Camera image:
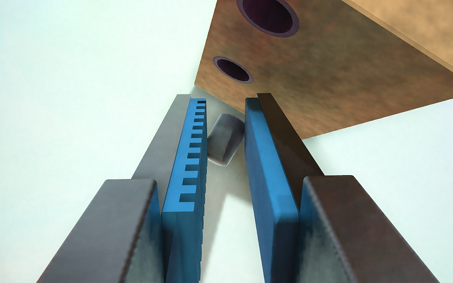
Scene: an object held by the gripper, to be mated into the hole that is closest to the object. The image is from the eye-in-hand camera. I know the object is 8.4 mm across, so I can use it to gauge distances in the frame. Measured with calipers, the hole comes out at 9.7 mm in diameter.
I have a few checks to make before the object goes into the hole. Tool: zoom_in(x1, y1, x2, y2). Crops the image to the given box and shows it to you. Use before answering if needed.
zoom_in(180, 50, 350, 220)
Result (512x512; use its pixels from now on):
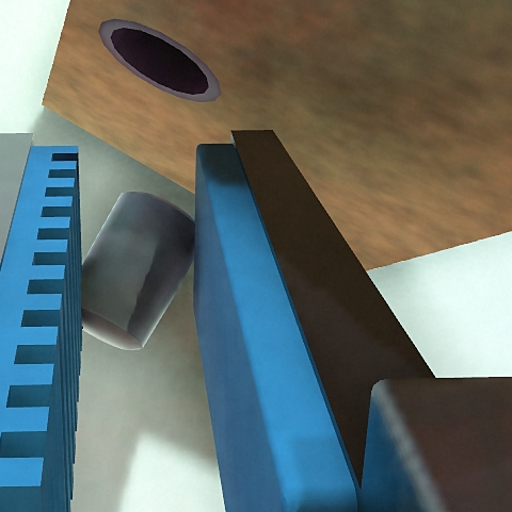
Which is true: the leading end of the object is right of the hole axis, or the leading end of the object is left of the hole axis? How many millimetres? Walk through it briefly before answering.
Leading end at (164, 212), hole at (159, 62)
Gap along the axis ≈ 11.2 mm
Pushed straight in, it lands at (222, 108)
Its miss has a component of 77.2 px right
Scale that way ≈ 11.13 px/mm
Offset = 77.2 / 11.13 = 6.9 mm
Final answer: right, 6.9 mm
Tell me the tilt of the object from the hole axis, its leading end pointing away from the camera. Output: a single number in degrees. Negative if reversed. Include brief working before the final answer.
If it were straight, the object would be seen about 76° from end-on
It's seen about 72° from end-on
Its back end leans 76 - 72 = 4° closer to the camera, so its leading end points farther from the camera
Final answer: +4
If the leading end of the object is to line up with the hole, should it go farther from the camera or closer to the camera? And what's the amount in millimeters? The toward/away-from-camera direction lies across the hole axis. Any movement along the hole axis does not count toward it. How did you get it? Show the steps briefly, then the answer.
Leading end at (164, 212), hole at (159, 62)
Gap along the axis ≈ 11.2 mm
Pushed straight in, it lands at (222, 108)
Its miss has a component of 8.7 px farther from the camera
Scale that way ≈ 4.0 px/mm
Offset = 8.7 / 4.0 = 2.2 mm
Final answer: closer, 2.2 mm
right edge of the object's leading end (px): (206, 235)
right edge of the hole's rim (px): (207, 90)
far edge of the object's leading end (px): (156, 224)
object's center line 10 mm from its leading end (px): (112, 309)
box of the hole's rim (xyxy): [111, 28, 208, 94]
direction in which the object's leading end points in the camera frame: [0.46, -0.85, 0.24]
